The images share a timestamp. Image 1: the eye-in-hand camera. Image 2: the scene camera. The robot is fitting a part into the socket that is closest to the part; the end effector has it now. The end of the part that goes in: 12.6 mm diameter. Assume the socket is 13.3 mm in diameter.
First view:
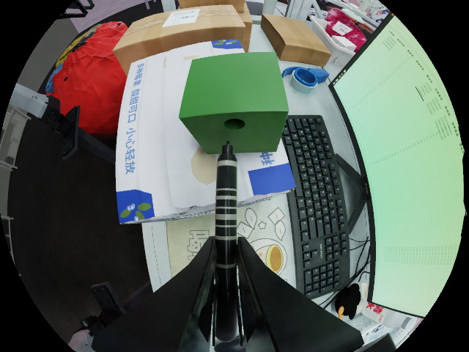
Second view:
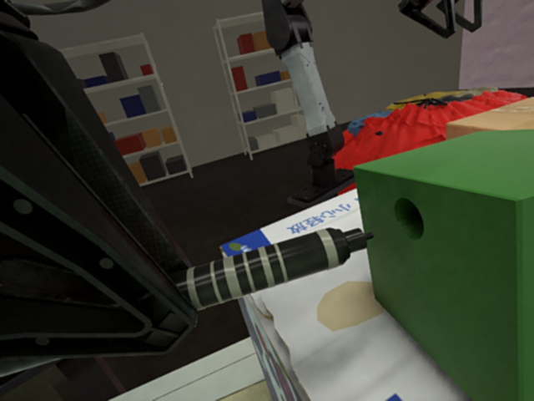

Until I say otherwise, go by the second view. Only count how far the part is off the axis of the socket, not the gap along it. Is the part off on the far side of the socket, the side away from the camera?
Yes
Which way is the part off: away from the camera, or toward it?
away
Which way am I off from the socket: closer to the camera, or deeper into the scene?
Deeper into the scene.
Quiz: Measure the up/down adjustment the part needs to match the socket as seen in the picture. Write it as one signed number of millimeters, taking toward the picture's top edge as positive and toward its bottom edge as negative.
+2 mm
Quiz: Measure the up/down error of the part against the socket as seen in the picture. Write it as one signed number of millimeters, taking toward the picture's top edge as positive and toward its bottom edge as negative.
-2 mm
